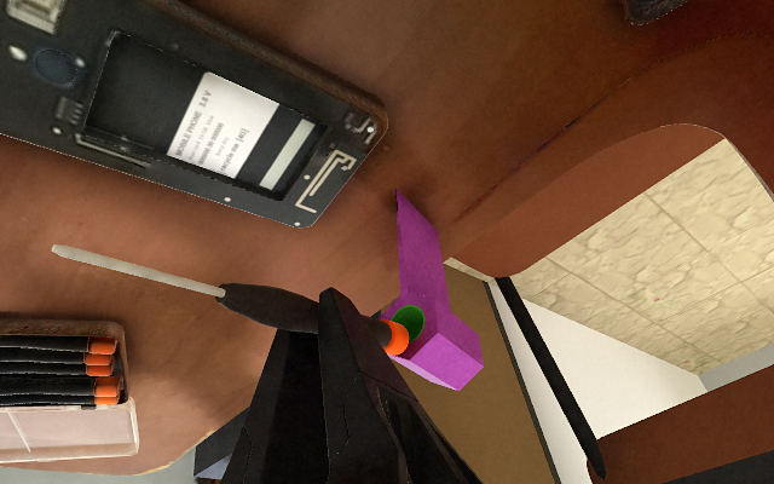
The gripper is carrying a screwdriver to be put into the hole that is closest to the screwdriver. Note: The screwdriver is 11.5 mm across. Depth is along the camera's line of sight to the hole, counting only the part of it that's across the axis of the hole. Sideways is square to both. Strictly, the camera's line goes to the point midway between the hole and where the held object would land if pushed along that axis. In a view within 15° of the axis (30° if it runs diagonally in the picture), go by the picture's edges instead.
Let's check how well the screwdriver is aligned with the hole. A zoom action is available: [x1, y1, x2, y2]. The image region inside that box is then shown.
[350, 280, 480, 410]
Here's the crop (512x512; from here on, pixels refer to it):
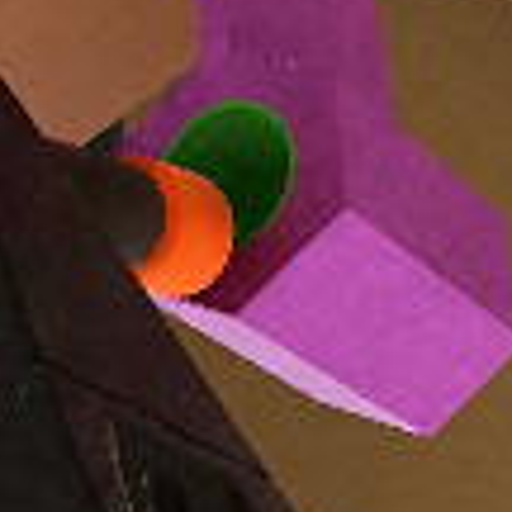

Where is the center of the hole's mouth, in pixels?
[224, 176]

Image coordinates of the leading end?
[183, 235]

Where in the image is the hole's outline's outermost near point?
[274, 209]

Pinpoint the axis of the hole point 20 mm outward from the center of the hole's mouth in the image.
[106, 93]

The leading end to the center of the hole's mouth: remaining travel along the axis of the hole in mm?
3 mm

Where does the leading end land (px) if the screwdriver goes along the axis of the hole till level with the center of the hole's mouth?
[202, 247]

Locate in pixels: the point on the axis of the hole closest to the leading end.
[205, 163]

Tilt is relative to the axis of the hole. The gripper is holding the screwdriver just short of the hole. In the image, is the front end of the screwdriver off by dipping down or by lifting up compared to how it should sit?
up

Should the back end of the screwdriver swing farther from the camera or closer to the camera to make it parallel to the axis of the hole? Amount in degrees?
farther, 11.6°

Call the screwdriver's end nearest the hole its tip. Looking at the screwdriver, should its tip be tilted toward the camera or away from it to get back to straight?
toward

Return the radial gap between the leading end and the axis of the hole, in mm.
7 mm
